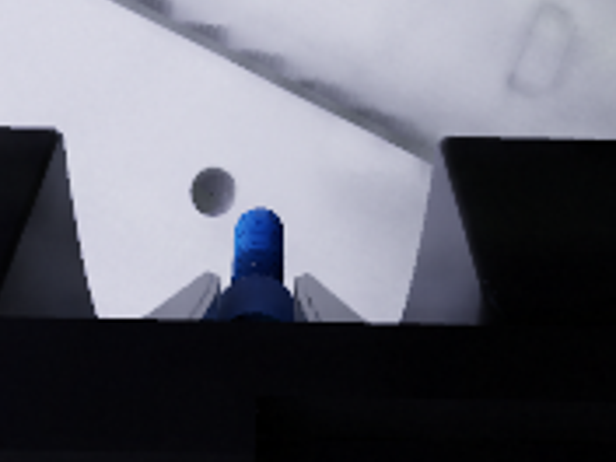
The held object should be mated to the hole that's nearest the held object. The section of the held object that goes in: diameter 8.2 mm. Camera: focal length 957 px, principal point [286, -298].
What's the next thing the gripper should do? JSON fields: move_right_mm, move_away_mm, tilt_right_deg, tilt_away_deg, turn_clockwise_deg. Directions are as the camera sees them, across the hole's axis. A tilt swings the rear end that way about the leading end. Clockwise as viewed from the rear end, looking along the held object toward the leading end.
{"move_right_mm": -8.8, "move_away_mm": 4.4, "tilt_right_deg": 0, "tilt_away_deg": -16, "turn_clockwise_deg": 0}
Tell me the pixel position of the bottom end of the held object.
[259, 228]
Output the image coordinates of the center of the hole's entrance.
[213, 191]
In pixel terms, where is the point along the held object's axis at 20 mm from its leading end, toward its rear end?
[255, 313]
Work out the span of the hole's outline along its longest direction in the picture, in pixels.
49 px
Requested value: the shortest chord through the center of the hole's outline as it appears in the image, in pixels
45 px
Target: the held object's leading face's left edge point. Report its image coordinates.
[234, 226]
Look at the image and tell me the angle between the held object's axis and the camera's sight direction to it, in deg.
33°
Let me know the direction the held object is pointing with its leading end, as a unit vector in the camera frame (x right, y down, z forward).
[0.00, -0.07, 1.00]
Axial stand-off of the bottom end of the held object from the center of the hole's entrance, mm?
33.0 mm
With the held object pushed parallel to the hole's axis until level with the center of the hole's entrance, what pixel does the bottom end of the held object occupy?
[259, 171]
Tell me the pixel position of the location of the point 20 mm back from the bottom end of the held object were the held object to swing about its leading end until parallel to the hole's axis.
[258, 275]
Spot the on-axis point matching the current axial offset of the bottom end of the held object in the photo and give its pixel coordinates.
[204, 252]
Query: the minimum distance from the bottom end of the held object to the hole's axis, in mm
9.9 mm
